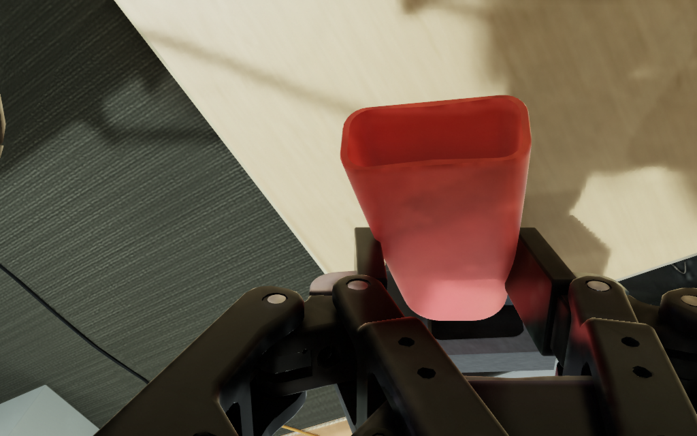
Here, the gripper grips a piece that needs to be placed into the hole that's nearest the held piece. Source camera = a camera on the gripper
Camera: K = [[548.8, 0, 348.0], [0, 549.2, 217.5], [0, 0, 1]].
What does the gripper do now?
Tilt the piece's tail end 3.7° away from the camera, pivoting on its leading end. Turn it 2.5° counterclockwise, as seen from its tail end. Shift the piece 6.2 mm right. Then push it straight in.
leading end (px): (456, 303)
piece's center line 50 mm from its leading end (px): (448, 244)
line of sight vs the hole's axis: 24.0°
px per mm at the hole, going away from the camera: 2.3
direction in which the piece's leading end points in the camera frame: [0.22, 0.50, 0.84]
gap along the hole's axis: 13.0 mm
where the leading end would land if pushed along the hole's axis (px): (459, 317)
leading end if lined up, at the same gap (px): (473, 301)
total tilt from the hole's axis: 3.8°
